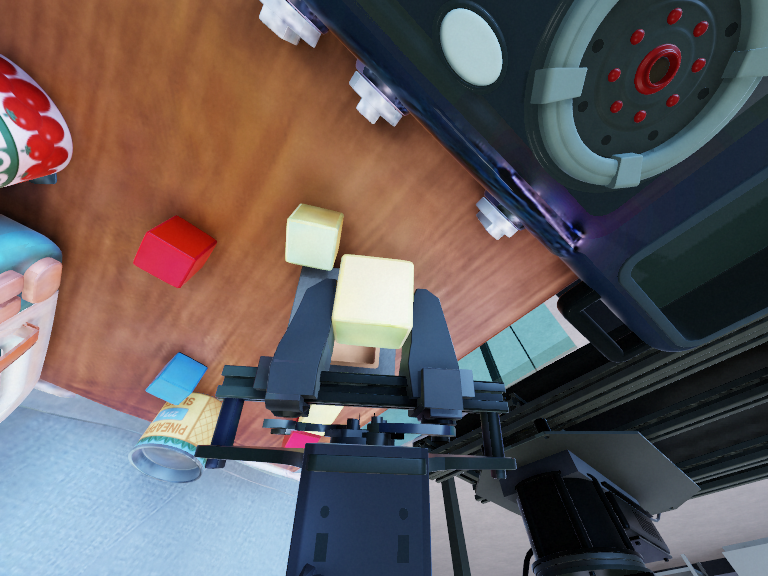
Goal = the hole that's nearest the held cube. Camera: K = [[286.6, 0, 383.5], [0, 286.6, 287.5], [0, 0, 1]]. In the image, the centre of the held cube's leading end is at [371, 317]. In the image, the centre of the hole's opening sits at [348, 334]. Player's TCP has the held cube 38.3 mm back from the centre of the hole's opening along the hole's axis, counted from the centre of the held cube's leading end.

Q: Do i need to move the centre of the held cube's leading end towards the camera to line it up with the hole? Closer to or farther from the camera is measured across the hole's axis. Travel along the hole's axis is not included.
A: no

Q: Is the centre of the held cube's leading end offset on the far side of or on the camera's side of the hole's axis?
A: camera's side

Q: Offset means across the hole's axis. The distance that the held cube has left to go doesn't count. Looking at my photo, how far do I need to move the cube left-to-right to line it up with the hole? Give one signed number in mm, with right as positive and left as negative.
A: -11.1 mm

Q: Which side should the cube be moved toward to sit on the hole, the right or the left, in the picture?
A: left

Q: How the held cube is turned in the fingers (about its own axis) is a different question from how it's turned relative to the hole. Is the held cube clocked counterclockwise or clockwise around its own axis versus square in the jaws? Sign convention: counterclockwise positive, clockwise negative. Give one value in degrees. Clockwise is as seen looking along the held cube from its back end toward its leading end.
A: -2

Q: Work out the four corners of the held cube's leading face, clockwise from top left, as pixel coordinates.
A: [343, 286], [403, 292], [400, 350], [335, 344]

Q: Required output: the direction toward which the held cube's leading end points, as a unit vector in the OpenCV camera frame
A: [-0.09, 0.47, 0.88]

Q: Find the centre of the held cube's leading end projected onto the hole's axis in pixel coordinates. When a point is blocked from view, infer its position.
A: [347, 306]

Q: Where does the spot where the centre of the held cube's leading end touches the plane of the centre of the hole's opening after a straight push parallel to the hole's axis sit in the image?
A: [367, 342]

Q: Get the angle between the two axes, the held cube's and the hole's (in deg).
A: 1°
